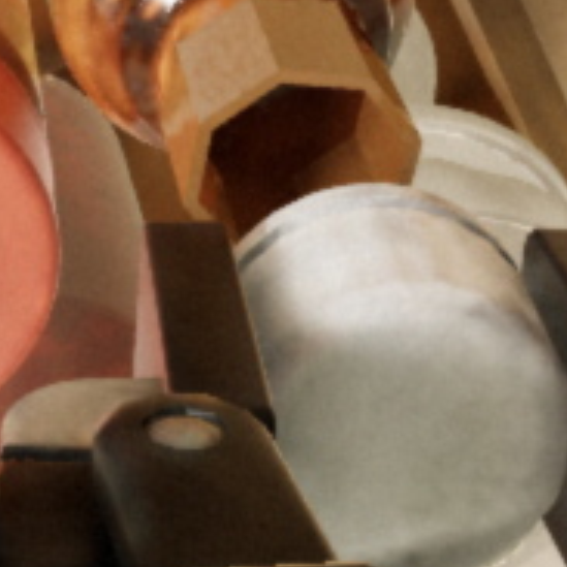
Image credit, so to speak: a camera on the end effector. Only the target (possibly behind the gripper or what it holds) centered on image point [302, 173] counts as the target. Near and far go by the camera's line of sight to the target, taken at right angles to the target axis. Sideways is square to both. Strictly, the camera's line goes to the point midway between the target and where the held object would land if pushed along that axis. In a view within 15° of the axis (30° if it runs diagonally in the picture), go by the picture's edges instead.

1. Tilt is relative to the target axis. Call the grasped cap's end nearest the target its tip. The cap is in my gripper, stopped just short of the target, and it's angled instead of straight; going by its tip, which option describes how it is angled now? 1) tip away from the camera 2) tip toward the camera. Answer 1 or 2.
1
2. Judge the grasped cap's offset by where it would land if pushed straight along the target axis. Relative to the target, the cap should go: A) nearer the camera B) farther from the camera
A
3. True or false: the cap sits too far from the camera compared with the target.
True
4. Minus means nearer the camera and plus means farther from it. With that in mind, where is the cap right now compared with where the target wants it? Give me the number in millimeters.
+4 mm
